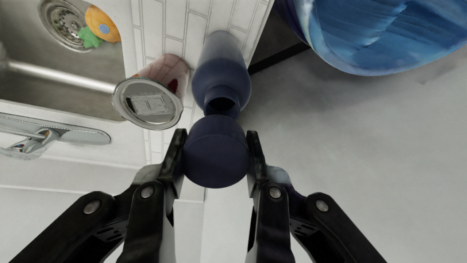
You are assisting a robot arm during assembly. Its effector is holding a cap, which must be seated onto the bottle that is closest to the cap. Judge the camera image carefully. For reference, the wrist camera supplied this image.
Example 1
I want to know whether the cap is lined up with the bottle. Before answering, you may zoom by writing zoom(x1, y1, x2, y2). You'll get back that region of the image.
zoom(150, 50, 290, 190)
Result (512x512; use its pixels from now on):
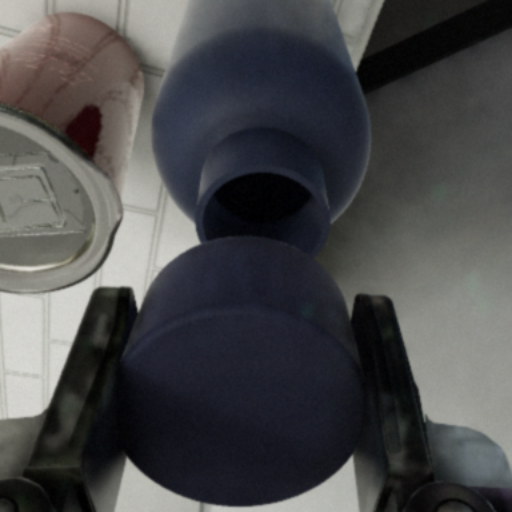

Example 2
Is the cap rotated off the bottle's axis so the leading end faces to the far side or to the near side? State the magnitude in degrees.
Far side, 12.9 degrees

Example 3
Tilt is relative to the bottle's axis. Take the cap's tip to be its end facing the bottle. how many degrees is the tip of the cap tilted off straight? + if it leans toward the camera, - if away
-12.9°

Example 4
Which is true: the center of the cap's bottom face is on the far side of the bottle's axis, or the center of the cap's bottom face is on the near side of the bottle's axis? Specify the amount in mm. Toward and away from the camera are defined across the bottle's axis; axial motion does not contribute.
Near side, 5.0 mm

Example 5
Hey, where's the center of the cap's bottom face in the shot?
[246, 329]

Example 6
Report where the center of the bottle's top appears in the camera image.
[263, 226]

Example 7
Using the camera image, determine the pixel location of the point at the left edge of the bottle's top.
[194, 224]

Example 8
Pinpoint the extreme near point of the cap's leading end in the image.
[246, 233]

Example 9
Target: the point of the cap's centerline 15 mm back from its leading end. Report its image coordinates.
[243, 374]

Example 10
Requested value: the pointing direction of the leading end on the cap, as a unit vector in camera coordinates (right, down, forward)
[-0.06, -0.49, 0.87]

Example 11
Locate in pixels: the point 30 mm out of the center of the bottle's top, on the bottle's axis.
[264, 300]

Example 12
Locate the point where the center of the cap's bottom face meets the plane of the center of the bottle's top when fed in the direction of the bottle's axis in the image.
[249, 210]

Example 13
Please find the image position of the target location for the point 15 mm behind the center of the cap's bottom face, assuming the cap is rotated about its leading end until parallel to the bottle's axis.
[244, 387]
